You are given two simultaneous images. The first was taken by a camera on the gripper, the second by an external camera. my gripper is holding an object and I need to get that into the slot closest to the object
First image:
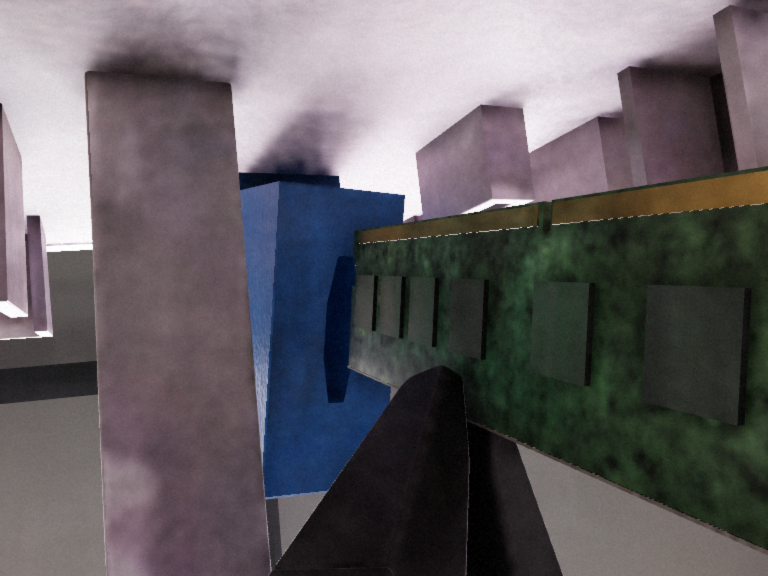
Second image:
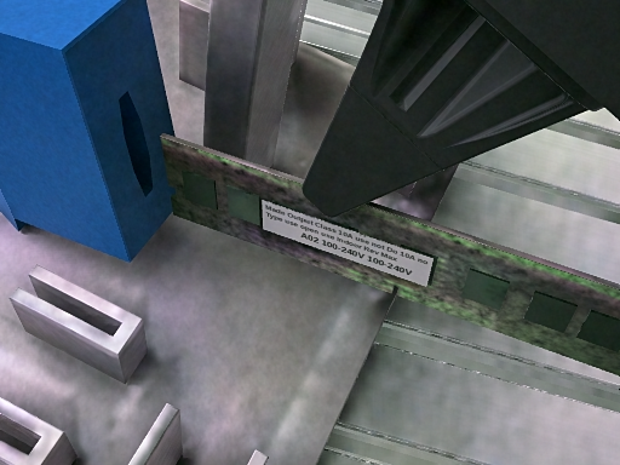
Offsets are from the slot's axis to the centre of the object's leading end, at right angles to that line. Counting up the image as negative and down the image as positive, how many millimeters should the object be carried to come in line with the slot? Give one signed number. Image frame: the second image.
-5.1 mm
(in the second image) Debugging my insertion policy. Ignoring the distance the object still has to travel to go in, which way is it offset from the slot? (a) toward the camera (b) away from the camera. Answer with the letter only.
b
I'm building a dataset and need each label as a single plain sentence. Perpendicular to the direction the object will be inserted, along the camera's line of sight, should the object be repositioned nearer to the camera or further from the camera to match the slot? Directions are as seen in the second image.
It should be repositioned nearer to the camera.
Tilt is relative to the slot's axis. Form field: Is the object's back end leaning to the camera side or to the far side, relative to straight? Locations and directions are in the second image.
The back end leans 4° to the far side.
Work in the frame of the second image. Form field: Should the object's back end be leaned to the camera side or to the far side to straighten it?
The back end should be leaned 4° to the camera side.
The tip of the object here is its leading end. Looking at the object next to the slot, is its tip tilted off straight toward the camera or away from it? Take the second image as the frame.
Its tip is tilted off toward the camera.
